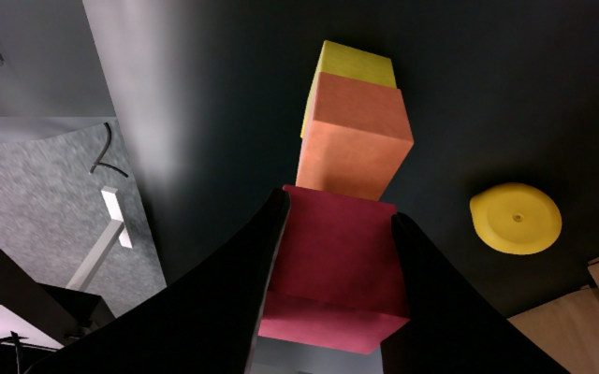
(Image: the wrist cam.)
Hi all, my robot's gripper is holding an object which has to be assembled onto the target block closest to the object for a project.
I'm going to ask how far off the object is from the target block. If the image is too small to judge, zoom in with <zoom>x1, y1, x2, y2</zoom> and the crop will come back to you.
<zoom>150, 0, 520, 370</zoom>
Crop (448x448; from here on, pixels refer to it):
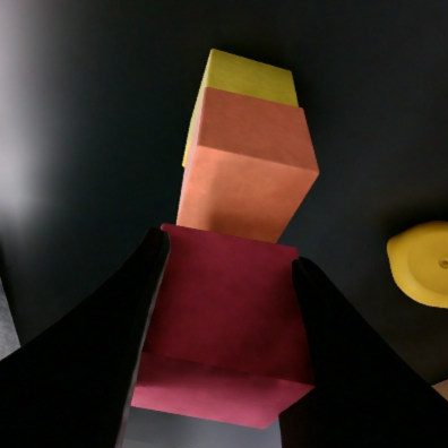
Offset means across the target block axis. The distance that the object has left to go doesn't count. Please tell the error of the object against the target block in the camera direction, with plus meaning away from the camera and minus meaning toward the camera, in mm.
+11 mm
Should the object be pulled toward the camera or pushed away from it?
pulled
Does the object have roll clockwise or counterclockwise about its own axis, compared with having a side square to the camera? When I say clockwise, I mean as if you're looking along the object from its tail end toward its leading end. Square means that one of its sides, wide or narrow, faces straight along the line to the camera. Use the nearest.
Clockwise
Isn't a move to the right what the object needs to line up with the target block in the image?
Yes
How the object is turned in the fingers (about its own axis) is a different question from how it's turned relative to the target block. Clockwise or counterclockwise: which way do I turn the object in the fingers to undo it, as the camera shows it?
clockwise
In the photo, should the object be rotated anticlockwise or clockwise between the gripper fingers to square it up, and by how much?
It should be rotated 2° clockwise between the fingers.
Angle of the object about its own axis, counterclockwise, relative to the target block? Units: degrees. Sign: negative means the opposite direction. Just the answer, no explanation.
+3
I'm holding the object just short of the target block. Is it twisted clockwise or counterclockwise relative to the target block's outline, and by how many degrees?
Counterclockwise, 3 degrees.
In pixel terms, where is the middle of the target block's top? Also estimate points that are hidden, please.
[240, 204]
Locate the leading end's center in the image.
[217, 272]
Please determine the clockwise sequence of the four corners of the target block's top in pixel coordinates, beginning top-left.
[196, 144], [322, 172], [273, 250], [174, 230]
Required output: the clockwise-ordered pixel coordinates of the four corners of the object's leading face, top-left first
[162, 221], [299, 246], [260, 312], [152, 292]
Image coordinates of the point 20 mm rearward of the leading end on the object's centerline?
[212, 335]
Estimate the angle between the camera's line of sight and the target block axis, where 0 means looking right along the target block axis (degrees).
44
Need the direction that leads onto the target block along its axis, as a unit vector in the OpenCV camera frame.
[0.11, -0.73, 0.67]
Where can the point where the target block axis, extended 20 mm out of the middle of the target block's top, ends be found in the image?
[240, 256]
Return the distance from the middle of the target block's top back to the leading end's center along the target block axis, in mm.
18
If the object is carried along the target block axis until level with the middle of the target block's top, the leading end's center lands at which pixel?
[219, 227]
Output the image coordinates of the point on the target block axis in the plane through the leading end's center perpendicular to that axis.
[240, 250]
